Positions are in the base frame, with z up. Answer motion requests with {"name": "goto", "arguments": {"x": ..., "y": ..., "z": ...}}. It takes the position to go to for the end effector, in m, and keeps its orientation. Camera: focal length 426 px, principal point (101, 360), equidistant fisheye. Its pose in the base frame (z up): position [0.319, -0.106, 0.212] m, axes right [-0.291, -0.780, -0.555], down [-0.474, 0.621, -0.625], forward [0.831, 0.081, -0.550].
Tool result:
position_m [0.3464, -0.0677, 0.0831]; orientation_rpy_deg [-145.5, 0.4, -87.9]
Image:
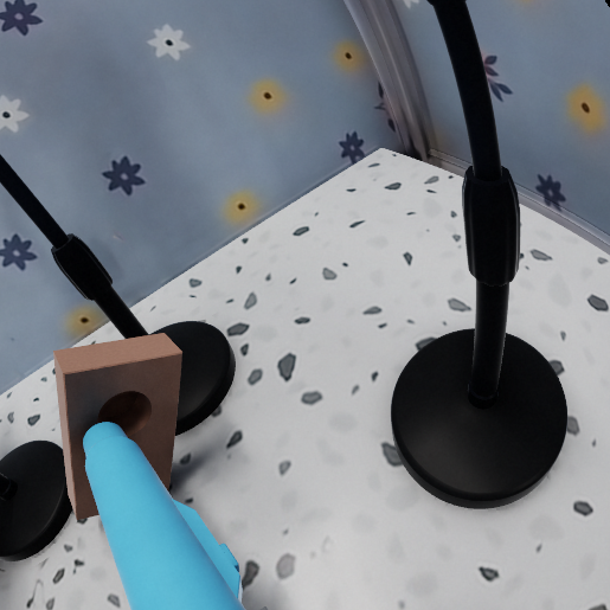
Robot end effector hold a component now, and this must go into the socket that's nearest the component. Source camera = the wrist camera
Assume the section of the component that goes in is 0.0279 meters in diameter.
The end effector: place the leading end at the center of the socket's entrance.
{"name": "goto", "arguments": {"x": 0.3524, "y": -0.0842, "z": 0.0817}}
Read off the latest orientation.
[-145.5, 0.4, -87.9]
